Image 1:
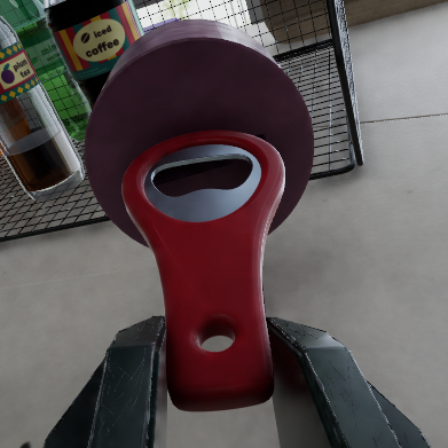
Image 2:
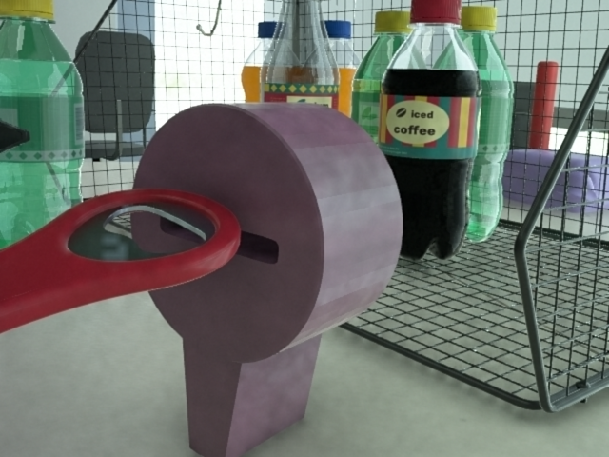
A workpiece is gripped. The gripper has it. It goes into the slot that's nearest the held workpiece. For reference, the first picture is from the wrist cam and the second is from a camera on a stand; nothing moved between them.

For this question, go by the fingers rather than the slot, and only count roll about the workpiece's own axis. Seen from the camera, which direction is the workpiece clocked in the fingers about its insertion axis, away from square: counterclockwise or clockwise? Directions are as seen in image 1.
counterclockwise
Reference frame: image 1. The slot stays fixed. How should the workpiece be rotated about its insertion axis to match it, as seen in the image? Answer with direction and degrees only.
counterclockwise 8 degrees
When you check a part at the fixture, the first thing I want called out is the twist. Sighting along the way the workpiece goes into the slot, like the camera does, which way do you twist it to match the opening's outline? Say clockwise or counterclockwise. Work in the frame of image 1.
counterclockwise
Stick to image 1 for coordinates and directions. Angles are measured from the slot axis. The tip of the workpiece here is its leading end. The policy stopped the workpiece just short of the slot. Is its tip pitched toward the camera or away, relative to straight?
Its tip is pitched toward the camera.
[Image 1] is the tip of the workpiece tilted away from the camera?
no
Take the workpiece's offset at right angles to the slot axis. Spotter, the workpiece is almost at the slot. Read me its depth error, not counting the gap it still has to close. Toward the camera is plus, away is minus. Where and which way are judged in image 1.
+10 mm
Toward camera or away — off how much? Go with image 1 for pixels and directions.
10 mm toward the camera.
